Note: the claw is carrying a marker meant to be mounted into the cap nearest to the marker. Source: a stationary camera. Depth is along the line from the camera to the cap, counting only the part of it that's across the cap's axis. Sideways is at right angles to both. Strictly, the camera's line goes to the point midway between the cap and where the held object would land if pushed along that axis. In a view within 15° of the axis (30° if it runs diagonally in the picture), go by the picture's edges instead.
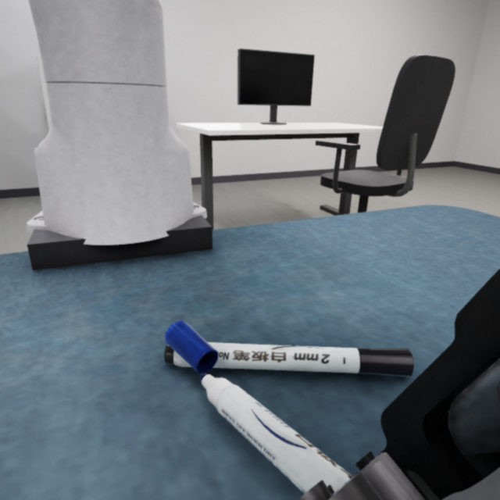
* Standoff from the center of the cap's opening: 2.4 mm
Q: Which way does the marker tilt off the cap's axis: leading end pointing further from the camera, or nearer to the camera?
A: Further
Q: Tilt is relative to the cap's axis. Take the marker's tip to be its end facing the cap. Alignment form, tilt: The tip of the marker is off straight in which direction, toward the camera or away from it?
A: The tip is off straight by 15° away from the camera.
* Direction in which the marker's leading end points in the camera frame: [-0.60, -0.17, 0.78]
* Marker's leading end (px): x=201, y=375
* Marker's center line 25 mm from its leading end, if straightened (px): x=231, y=406
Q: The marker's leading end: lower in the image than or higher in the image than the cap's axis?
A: Lower
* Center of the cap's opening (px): x=207, y=361
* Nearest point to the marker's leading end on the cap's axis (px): x=210, y=364
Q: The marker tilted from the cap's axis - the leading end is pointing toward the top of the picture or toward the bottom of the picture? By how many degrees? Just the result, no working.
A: 3° down
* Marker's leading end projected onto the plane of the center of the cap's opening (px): x=198, y=372
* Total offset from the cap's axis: 7.2 mm
